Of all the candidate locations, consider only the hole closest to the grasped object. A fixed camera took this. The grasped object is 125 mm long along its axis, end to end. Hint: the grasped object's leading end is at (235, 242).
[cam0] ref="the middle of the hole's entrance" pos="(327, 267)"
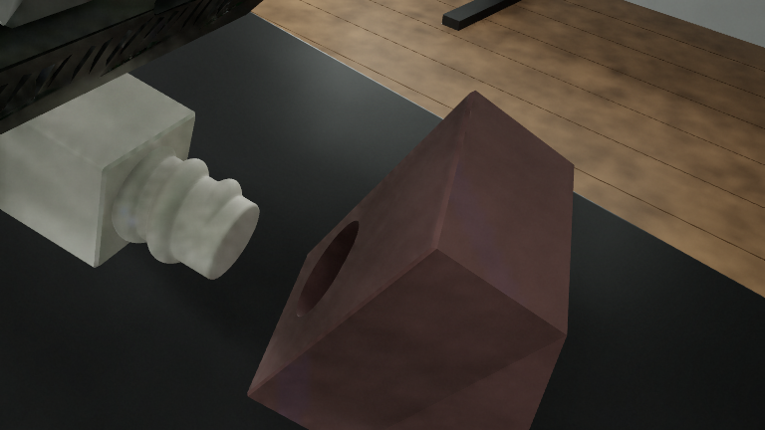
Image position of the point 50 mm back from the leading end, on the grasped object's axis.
(62, 139)
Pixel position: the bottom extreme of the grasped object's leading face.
(211, 280)
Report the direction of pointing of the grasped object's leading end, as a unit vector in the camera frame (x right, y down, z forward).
[0.86, 0.50, -0.10]
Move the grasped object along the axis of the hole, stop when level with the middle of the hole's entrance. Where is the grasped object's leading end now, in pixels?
(309, 287)
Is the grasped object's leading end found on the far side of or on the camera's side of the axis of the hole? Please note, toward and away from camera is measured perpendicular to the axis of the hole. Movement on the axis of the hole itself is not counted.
far side
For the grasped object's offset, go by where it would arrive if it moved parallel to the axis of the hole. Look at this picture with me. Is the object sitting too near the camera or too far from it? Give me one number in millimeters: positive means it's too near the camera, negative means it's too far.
-5.4 mm
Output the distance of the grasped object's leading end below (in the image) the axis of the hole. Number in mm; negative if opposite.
6.3
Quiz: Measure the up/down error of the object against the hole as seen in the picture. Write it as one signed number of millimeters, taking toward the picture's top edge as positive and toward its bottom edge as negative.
-6.3 mm
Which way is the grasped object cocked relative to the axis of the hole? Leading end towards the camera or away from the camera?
towards
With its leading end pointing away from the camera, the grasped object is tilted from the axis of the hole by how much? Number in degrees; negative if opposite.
-21
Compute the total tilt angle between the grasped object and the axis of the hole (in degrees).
21 degrees
